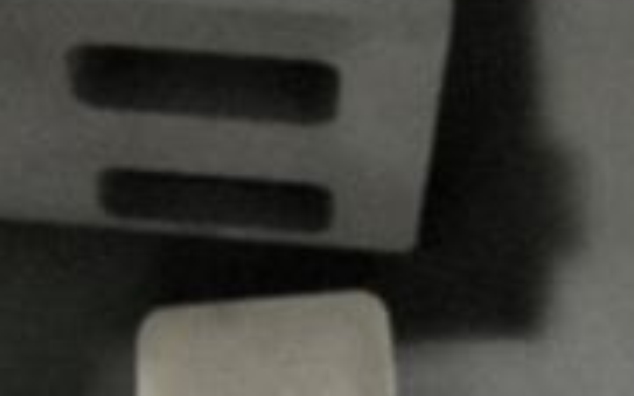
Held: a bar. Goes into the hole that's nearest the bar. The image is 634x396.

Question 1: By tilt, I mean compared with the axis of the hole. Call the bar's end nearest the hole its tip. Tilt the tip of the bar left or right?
Right

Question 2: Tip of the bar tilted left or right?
Left

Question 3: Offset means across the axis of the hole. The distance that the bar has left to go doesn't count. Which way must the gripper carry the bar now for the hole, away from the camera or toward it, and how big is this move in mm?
Away from the camera, 3.3 mm.

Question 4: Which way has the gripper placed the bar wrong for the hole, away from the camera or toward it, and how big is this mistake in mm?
Toward the camera, 3.3 mm.

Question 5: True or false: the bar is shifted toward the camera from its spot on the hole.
True

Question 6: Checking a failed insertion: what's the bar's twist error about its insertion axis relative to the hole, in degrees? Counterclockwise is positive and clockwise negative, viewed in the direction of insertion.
5°

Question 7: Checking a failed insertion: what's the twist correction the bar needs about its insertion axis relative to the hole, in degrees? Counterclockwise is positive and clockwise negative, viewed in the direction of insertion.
-5°

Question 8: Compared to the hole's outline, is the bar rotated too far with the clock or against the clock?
against

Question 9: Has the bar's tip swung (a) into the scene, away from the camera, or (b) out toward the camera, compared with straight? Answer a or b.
a

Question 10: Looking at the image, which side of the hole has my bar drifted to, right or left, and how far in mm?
Right, 6.6 mm
